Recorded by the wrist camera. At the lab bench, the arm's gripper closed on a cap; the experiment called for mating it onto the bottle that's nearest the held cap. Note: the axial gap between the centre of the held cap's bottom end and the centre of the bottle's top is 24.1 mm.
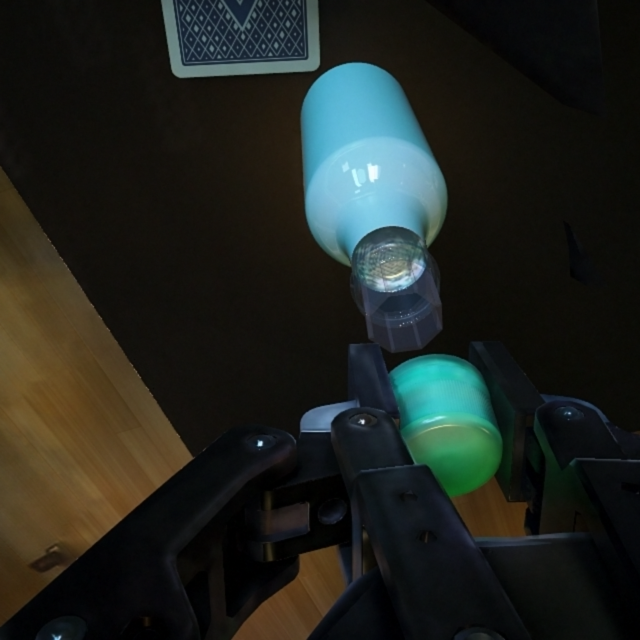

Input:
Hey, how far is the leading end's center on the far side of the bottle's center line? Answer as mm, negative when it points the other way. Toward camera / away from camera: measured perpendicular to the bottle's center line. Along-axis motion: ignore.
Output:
5

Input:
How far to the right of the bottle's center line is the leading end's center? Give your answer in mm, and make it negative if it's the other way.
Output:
2

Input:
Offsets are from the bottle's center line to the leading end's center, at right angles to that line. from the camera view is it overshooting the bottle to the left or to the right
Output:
to the right
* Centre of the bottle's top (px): (404, 321)
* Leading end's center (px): (431, 396)
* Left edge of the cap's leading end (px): (377, 408)
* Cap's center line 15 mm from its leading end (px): (442, 443)
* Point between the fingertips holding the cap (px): (422, 381)
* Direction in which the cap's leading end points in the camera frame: [-0.03, -0.57, 0.82]
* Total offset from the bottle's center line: 6 mm
